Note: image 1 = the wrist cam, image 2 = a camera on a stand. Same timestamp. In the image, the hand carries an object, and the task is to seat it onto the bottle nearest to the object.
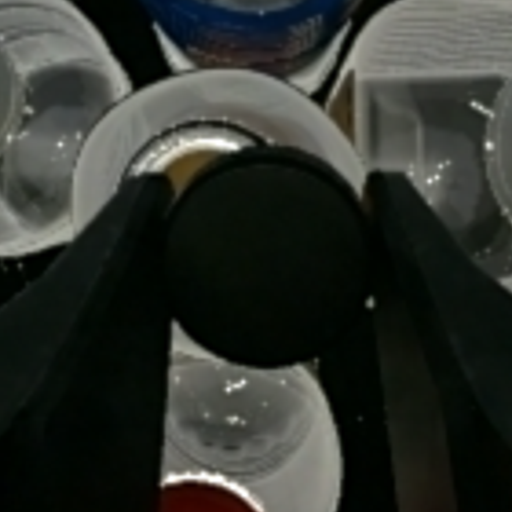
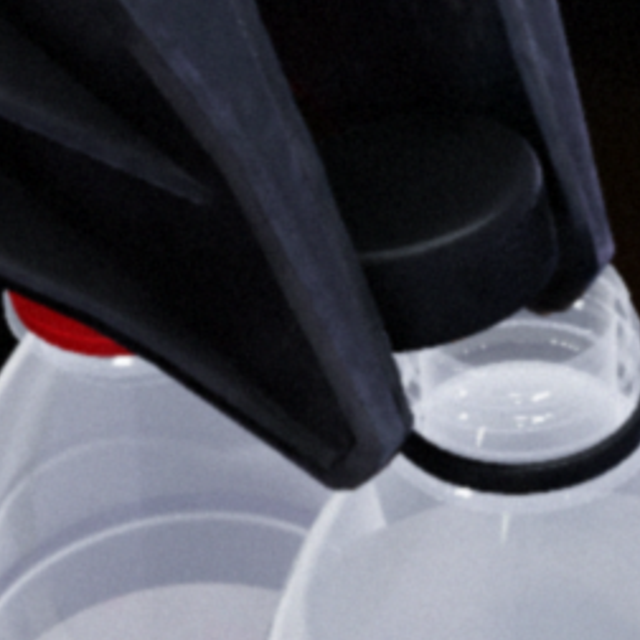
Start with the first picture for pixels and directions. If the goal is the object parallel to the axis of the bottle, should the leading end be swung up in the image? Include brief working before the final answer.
Leading end at (267, 247)
10 mm back along its center line: (265, 264)
If it were straight, that would be at (267, 250)
The difference has a component of 14.3 px down in the image
At about 7.46 px/mm, that's 14.3 / 7.46 = 1.9 mm
Its rear end leans asin(1.9 / 10) = 11° that way, so its leading end points up in the image
Answer: no
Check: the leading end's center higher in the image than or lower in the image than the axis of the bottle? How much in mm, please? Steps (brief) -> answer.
Leading end at (267, 247), bottle at (201, 214)
Gap along the axis ≈ 8.8 mm
Pushed straight on, it lands at (268, 245)
Its miss has a component of 31.3 px down in the image
Scale that way ≈ 6.56 px/mm
Offset = 31.3 / 6.56 = 4.8 mm
Answer: lower, 4.8 mm
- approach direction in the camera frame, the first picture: [0.01, -0.07, 1.00]
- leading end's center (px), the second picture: (417, 274)
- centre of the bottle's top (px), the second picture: (515, 304)
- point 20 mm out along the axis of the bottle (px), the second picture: (508, 156)
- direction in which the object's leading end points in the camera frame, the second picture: [0.21, 0.85, 0.49]
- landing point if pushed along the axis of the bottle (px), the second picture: (422, 338)
